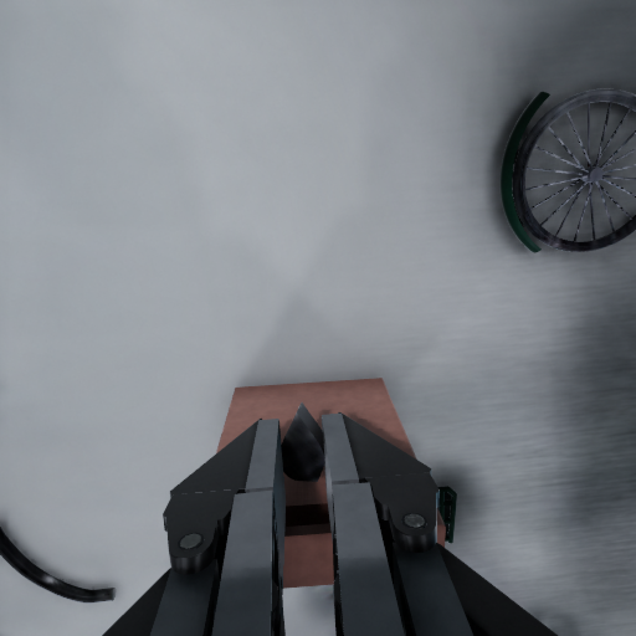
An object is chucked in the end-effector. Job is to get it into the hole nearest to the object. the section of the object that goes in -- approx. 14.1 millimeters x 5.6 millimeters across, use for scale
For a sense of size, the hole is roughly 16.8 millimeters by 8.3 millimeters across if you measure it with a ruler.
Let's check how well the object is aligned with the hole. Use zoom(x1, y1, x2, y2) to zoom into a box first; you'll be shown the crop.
zoom(190, 370, 370, 550)
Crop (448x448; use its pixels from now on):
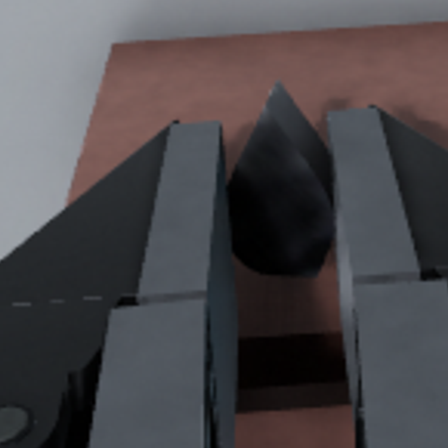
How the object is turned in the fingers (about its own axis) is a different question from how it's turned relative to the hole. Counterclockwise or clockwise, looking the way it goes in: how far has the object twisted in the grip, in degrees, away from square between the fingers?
clockwise, 16.9 degrees
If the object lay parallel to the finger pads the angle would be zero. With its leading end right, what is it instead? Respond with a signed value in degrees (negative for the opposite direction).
-1.5
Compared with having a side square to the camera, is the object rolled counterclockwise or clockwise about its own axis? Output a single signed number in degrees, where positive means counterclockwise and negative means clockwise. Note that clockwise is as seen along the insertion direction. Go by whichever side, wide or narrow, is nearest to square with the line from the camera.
-16.7
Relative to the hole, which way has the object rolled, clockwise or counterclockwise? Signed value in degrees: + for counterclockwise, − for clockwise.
-16.0
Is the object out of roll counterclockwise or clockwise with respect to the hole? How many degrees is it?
clockwise, 16.0 degrees
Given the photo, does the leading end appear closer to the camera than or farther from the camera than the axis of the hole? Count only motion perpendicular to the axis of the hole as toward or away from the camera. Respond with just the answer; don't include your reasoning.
farther
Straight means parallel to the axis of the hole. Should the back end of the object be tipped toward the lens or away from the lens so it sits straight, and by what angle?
Away from the lens, 5.2°
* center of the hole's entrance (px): [290, 359]
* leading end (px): [285, 261]
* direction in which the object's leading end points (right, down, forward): [0.02, 0.92, 0.39]
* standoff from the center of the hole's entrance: 7 mm
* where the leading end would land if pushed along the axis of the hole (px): [288, 306]
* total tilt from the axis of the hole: 5.3 degrees
